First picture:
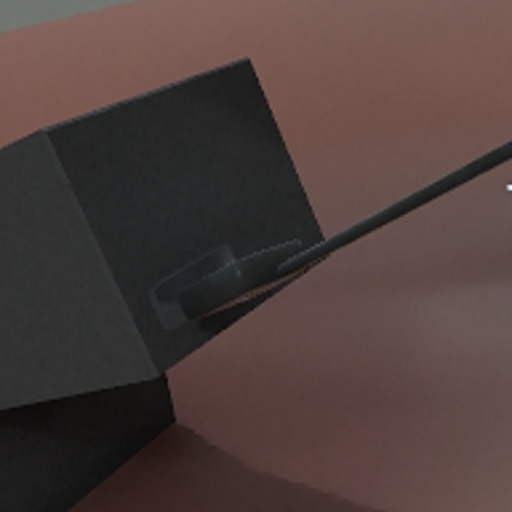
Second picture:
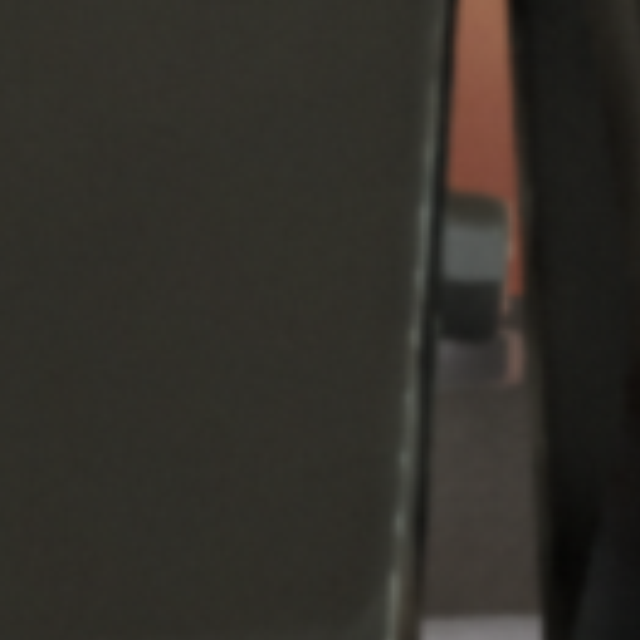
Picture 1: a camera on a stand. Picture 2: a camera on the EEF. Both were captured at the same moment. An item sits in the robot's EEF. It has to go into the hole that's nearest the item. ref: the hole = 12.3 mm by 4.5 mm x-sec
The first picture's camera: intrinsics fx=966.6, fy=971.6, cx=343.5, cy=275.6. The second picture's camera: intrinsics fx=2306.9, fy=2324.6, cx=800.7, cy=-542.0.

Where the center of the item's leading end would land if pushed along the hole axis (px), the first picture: (202, 300)
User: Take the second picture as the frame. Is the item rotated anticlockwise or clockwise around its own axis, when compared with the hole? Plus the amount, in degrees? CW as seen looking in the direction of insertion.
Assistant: 9 deg clockwise
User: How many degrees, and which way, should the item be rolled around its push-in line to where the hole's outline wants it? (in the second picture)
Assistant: 9° counterclockwise.
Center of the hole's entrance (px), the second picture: (413, 358)
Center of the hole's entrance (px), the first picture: (198, 285)
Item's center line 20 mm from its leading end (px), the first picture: (337, 229)
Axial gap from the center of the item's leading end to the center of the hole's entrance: 1.5 mm
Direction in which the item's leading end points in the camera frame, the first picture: [-0.67, 0.33, 0.66]
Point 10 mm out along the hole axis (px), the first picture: (265, 266)
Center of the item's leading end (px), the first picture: (212, 297)
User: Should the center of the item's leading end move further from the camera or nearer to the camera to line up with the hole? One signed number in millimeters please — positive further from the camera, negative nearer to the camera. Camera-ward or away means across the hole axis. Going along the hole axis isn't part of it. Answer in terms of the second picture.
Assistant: -1.6
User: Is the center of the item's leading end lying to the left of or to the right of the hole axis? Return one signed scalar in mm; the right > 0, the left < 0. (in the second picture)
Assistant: 0.3
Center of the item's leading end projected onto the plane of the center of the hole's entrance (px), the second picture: (418, 341)
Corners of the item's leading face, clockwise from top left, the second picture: (342, 288), (506, 313), (496, 356), (330, 330)
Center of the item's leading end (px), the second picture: (419, 322)
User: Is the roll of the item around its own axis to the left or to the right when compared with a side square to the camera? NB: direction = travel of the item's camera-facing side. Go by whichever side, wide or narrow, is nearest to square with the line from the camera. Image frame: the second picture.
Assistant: Left
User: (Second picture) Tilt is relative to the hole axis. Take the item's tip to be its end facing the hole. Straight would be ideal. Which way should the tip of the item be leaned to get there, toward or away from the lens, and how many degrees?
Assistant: Toward the lens, 10°
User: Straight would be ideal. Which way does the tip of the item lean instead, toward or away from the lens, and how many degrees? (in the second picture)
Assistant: Away from the lens, 10°
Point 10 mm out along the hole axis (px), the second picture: (415, 229)
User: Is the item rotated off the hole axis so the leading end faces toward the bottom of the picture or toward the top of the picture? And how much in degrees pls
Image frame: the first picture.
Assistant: 9 deg down
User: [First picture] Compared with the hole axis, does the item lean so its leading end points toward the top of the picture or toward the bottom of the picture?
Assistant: Down
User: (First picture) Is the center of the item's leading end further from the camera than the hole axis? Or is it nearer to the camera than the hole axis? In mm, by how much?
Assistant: 0.1 mm further
